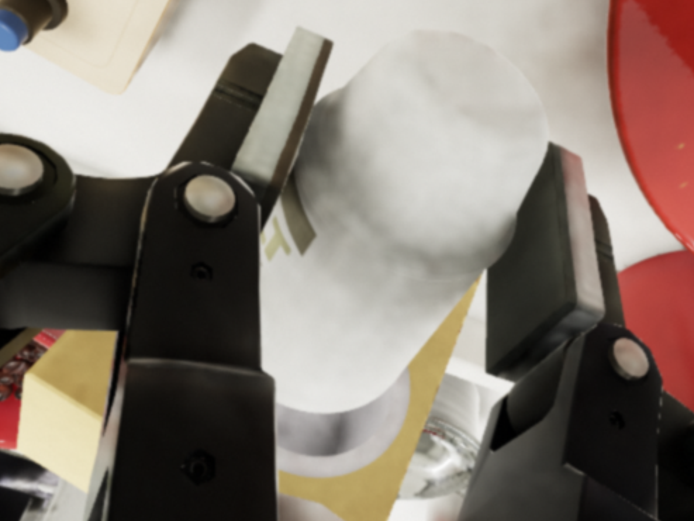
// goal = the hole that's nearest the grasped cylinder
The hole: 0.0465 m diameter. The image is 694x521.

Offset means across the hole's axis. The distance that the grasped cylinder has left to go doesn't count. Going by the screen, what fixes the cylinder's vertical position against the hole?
Bring it higher

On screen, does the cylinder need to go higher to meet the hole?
Yes

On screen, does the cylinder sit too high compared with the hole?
No

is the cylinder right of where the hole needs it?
no

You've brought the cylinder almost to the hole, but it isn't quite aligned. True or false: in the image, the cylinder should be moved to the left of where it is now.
False
